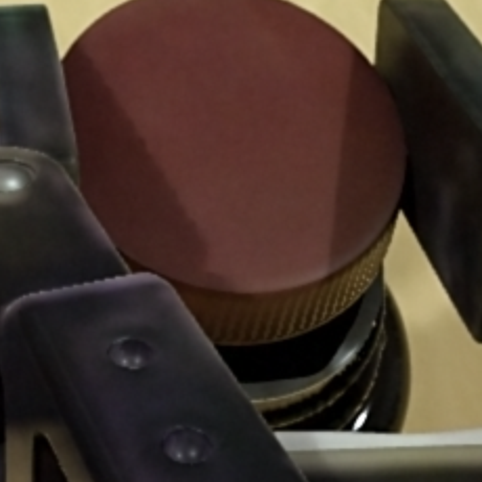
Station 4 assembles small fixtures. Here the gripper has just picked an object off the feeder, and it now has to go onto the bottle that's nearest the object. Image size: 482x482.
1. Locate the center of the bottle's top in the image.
(230, 253)
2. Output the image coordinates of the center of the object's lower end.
(213, 173)
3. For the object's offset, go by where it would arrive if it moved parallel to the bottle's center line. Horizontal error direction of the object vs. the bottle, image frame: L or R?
L
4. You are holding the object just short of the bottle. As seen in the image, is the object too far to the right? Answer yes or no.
No
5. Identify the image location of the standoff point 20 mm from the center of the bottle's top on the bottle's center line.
(239, 158)
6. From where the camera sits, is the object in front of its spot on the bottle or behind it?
behind
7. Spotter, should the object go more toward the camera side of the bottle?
Yes
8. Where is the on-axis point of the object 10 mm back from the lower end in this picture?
(224, 128)
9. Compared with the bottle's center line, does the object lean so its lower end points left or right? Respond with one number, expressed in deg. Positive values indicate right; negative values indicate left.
-5
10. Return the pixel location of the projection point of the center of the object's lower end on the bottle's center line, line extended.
(233, 223)
